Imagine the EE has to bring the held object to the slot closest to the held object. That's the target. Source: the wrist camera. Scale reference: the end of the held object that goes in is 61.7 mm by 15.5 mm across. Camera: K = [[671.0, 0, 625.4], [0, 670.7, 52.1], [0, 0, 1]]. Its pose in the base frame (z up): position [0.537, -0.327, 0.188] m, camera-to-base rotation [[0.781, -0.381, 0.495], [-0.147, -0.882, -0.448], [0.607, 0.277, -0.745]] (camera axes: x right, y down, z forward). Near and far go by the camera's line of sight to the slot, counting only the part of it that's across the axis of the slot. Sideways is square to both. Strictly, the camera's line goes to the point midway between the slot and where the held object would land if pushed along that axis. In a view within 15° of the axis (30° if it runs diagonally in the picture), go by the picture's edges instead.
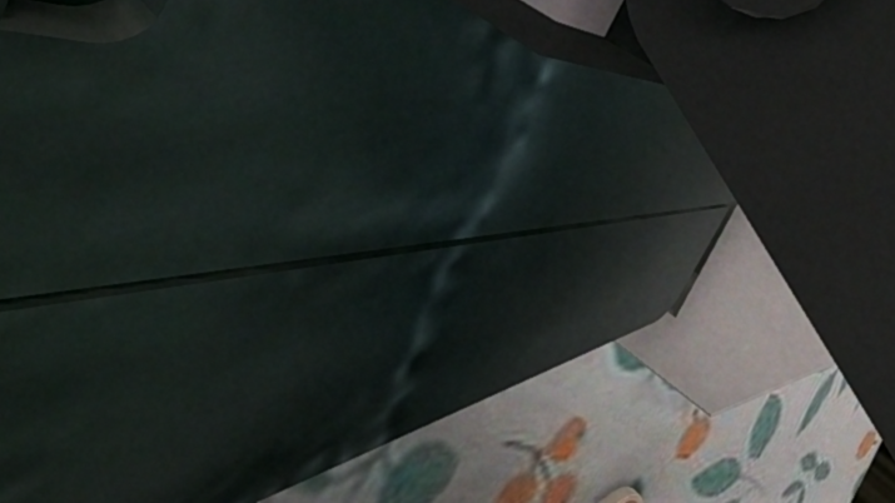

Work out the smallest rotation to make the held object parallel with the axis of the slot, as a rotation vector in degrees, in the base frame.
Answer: [6, 5, 5]
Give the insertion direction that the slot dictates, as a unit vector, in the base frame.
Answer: [0.76, -0.48, -0.43]
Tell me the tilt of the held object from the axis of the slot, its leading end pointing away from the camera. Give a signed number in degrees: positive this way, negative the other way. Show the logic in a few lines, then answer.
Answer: Leading end at x=704, y=186
50 mm back along its center line: x=595, y=192
If it were straight, that would be at x=615, y=235
The difference has a component of 0.5 px away from the camera
At about 5.23 px/mm, that's 0.5 / 5.23 = 0.1 mm
Its rear end leans asin(0.1 / 50) = 0° that way
Answer: 0
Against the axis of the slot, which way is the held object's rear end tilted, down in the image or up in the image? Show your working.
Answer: Leading end at x=704, y=186
50 mm back along its center line: x=595, y=192
If it were straight, that would be at x=615, y=235
The difference has a component of 47.6 px up in the image
At about 6.0 px/mm, that's 47.6 / 6.0 = 7.9 mm
Its rear end leans asin(7.9 / 50) = 9° that way, so its leading end points down in the image
Answer: Up
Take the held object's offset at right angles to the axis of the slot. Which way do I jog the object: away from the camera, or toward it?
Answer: away
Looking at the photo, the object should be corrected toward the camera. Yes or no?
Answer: No
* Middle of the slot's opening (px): x=702, y=183
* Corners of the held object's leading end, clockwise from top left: x=735, y=66, x=791, y=98, x=673, y=306, x=624, y=266
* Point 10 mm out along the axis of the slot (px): x=689, y=190
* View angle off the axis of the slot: 20°
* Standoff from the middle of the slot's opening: 3.6 mm
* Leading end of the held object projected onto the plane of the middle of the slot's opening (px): x=708, y=183
